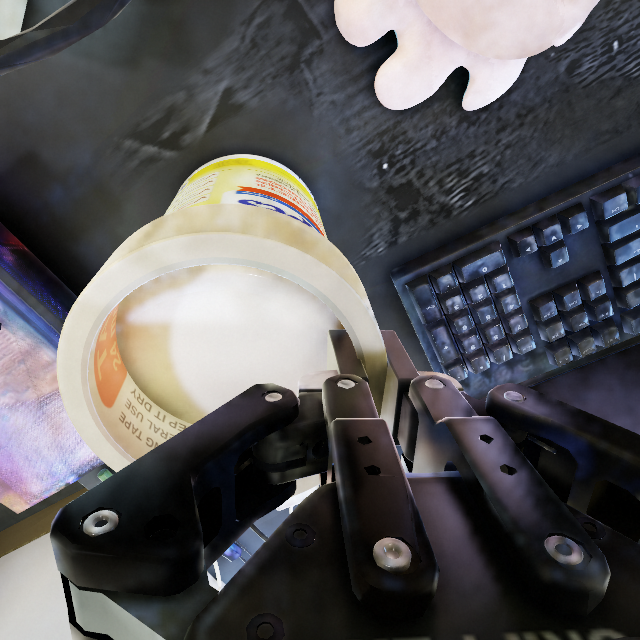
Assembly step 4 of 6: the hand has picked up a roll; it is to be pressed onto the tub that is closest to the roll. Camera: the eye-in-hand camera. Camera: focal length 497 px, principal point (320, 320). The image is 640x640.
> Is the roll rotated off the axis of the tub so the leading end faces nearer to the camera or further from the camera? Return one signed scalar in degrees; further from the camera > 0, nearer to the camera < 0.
0
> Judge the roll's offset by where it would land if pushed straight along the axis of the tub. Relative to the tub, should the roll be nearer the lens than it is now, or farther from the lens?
Farther
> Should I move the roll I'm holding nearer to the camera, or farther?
I should move it farther.
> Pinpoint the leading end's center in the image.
(235, 342)
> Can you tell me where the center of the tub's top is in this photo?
(227, 401)
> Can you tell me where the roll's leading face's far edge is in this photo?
(223, 447)
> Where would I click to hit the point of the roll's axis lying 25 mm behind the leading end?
(229, 384)
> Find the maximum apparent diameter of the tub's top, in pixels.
290 px
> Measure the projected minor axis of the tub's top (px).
231 px
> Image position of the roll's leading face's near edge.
(250, 204)
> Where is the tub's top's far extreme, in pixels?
(216, 501)
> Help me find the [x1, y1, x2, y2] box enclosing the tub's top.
[77, 270, 367, 501]
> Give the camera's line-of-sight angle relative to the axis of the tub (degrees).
38 degrees
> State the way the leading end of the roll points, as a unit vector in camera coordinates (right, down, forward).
[-0.08, -0.48, 0.88]
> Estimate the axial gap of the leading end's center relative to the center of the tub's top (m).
0.0018 m
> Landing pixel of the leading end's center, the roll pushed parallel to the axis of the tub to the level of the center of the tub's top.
(235, 339)
